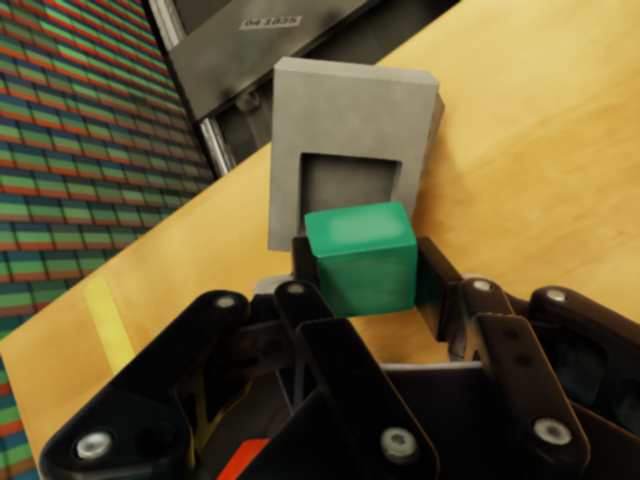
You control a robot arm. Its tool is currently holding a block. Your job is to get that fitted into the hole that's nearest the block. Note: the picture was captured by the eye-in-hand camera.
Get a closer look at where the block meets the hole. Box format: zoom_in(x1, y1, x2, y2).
zoom_in(240, 120, 450, 330)
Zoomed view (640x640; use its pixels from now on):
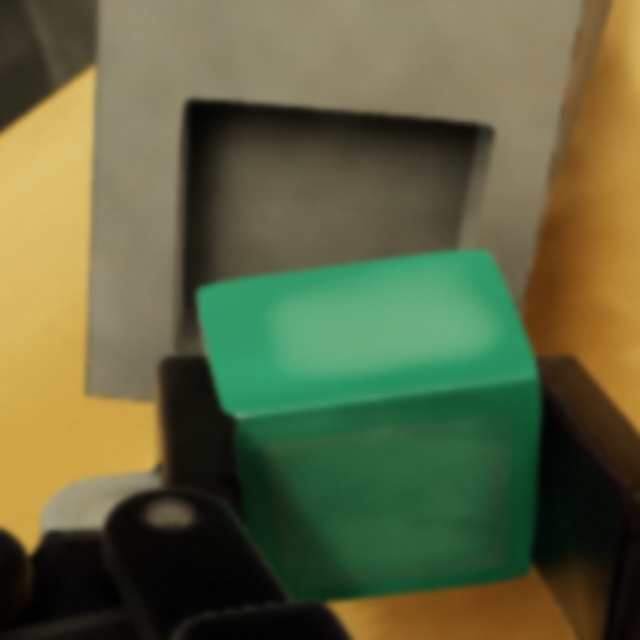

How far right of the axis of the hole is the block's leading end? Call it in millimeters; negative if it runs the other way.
+3.1

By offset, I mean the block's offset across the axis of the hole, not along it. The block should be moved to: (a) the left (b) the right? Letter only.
a

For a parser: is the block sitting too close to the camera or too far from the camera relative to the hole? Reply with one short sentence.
It is too far from the camera.

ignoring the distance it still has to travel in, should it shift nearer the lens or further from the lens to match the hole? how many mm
nearer the lens, 10.7 mm

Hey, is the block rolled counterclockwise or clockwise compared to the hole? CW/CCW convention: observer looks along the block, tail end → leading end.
counterclockwise

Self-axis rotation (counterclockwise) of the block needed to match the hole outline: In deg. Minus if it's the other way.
-10

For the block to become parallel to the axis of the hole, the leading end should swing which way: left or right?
right

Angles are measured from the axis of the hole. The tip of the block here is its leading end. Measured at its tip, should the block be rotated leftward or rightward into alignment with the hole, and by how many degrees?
Rightward, 7°

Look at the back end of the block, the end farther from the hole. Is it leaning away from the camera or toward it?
Away

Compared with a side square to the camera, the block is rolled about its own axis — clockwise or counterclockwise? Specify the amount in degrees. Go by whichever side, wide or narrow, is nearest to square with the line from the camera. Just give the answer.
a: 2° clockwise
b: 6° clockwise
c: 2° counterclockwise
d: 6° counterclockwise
b
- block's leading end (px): x=349, y=367
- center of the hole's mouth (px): x=323, y=244
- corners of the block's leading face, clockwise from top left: x=193, y=279, x=491, y=243, x=486, y=445, x=223, y=476
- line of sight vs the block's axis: 42°
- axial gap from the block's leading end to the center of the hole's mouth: 13.9 mm
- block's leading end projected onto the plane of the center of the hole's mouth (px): x=347, y=318
